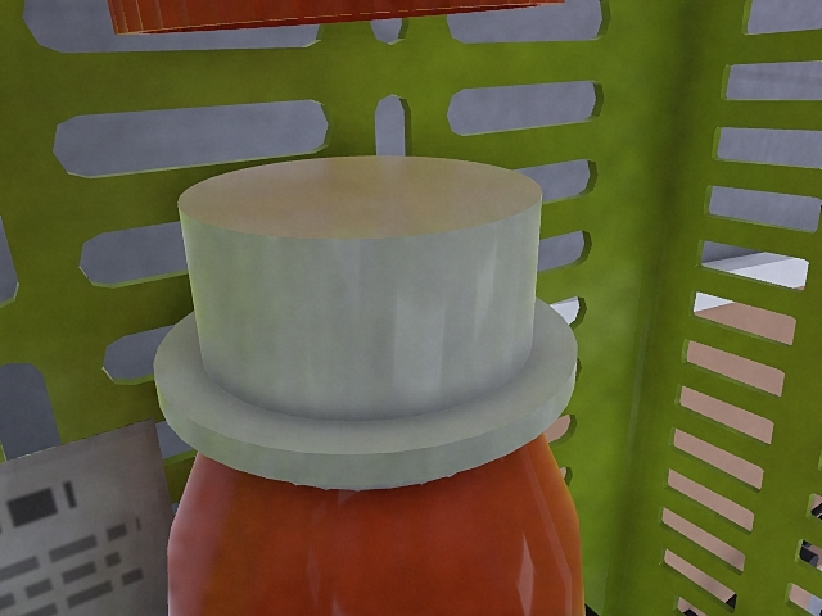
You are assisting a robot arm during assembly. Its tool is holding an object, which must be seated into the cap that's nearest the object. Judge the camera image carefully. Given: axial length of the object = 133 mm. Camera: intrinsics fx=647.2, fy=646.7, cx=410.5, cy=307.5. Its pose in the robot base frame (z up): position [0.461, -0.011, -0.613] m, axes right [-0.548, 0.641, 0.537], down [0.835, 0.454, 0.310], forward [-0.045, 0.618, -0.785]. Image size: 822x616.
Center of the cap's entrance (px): x=344, y=19
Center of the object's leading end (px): x=362, y=187
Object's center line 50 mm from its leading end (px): x=379, y=577
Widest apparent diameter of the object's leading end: 365 px
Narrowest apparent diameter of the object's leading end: 83 px
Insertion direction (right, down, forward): [-0.07, -0.91, -0.40]
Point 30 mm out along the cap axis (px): x=373, y=315
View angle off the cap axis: 89 degrees
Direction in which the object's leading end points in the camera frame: [-0.01, -0.92, -0.39]
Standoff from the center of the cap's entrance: 14.9 mm
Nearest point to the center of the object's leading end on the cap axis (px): x=360, y=179
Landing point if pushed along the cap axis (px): x=346, y=18
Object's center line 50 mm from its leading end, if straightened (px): x=400, y=575

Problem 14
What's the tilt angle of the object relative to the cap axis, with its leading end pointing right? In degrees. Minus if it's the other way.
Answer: 3

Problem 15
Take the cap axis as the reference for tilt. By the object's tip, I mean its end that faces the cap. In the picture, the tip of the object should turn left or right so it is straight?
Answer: left

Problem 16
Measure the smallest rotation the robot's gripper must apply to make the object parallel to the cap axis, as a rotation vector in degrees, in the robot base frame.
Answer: [1, -1, 3]

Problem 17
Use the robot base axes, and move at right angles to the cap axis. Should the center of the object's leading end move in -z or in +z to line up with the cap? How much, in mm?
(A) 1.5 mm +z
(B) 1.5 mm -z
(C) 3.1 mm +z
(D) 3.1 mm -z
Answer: D

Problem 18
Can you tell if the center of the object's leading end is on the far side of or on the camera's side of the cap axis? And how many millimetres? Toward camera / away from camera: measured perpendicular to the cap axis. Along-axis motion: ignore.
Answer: Hard to tell from this view: probably between 8.0 mm to the camera's side and 22.0 mm to the far side. I'd look again from closer, or from another side.

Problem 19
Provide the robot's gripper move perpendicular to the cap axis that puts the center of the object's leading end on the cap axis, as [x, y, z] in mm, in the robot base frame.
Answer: [-1.0, 1.0, -3.1]
